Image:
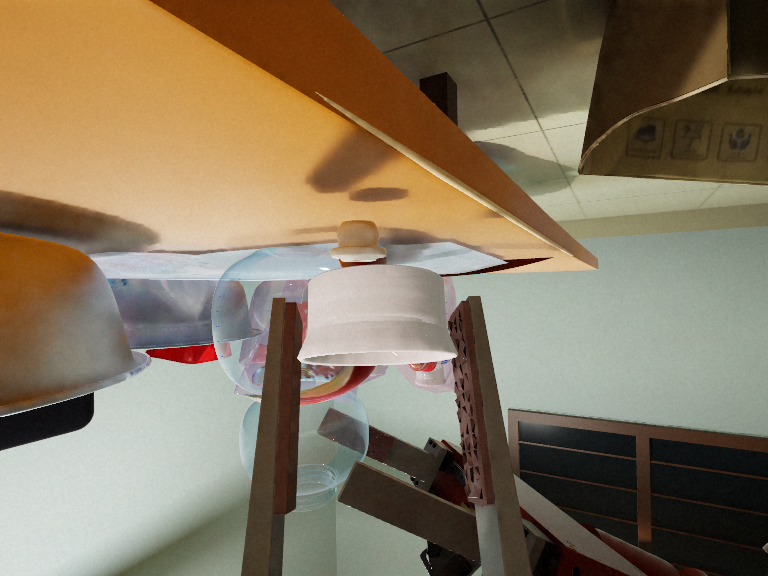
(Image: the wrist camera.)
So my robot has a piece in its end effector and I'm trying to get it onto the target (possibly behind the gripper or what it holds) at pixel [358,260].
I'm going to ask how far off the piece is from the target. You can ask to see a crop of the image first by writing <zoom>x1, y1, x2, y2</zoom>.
<zoom>290, 200, 470, 380</zoom>
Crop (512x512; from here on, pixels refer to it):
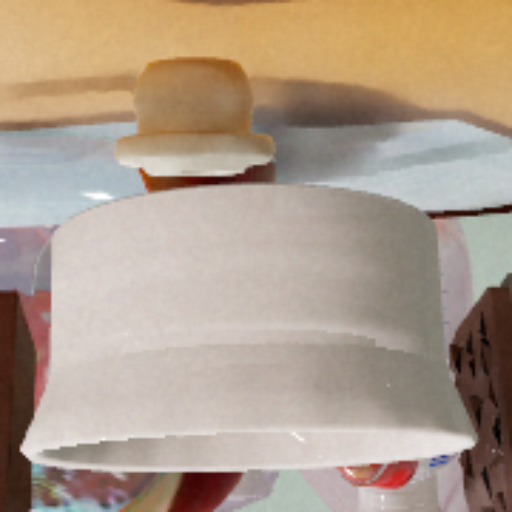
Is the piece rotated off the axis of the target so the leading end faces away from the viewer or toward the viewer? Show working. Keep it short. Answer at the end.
If it were straight, the piece would be seen about 89° from end-on
It's seen about 75° from end-on
Its rear end leans 89 - 75 = 14° toward the viewer, so its leading end points away from the viewer
Final answer: away
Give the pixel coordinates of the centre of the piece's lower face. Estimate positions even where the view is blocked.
(245, 239)
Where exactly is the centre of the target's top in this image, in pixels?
(194, 173)
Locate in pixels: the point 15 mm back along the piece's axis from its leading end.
(248, 376)
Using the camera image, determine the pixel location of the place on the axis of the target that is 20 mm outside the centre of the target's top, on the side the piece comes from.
(197, 358)
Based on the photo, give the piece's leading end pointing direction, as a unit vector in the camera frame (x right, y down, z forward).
[-0.03, -0.97, 0.25]
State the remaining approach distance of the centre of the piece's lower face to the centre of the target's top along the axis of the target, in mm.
7.2 mm
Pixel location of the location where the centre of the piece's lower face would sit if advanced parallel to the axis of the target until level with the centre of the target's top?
(244, 173)
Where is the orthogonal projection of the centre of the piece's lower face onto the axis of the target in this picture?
(196, 240)
